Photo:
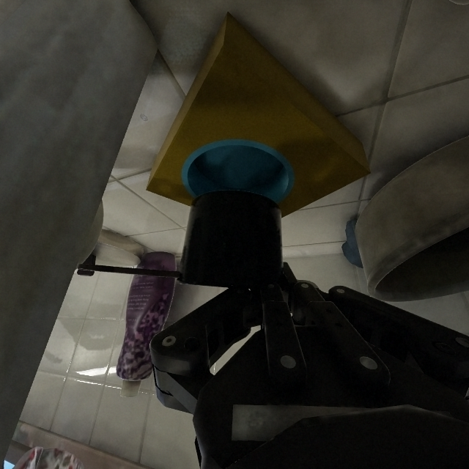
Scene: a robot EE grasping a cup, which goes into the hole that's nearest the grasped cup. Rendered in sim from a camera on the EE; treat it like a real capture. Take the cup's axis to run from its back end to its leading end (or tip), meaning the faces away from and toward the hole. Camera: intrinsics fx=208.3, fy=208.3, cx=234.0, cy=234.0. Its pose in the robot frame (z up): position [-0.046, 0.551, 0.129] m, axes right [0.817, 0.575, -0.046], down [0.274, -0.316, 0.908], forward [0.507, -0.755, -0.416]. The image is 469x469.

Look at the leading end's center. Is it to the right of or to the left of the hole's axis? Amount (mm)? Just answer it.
Left, 0.3 mm
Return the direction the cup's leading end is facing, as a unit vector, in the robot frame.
[-0.09, 0.17, -0.98]
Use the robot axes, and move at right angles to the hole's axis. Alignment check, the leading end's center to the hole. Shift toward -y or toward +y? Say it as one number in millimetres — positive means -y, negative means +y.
-11.4
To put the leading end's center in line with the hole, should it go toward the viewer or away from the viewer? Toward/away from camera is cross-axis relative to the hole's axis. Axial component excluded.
Toward
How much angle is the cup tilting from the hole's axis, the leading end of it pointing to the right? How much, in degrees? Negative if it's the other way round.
1
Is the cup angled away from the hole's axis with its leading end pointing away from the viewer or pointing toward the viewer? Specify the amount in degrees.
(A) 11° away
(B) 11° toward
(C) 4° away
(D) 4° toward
B
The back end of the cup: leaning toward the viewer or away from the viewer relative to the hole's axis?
Away
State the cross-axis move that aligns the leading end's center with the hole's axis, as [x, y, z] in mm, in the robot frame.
[-7.3, 11.4, 0.0]
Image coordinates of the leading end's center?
(236, 207)
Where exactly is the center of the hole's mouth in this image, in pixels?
(237, 184)
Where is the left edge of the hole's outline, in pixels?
(188, 182)
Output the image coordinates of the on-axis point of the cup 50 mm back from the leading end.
(231, 270)
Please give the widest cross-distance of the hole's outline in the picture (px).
101 px
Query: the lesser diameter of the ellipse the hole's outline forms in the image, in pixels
65 px
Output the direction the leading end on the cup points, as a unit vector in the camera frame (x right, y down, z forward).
[0.07, -0.97, 0.23]
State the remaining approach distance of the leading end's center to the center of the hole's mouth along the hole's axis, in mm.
11.7 mm
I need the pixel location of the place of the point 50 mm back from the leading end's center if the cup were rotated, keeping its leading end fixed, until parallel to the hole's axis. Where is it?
(232, 268)
